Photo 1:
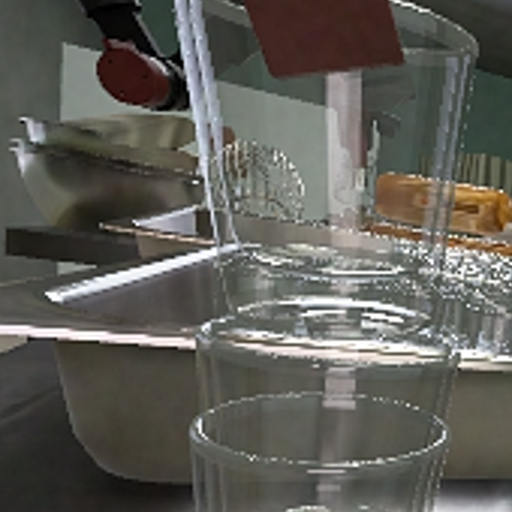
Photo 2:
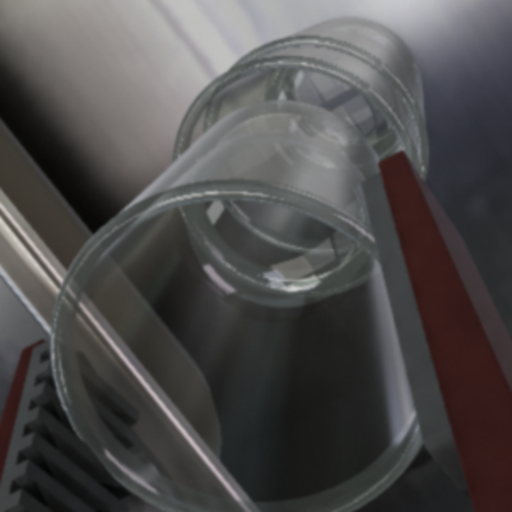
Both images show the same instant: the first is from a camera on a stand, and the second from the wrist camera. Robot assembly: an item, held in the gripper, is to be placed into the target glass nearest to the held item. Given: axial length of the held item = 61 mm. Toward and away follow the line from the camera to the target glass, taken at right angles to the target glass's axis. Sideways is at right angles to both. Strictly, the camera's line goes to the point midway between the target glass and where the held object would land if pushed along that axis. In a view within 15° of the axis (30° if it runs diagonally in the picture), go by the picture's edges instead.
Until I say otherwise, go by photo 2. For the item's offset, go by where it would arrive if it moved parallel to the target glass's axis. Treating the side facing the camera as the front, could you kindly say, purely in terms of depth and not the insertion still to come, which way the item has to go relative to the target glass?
Toward the front
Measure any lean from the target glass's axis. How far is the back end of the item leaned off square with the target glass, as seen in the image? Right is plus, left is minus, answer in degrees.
6.8°
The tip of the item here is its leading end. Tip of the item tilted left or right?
Left
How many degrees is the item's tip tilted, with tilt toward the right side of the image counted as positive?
-6.8°
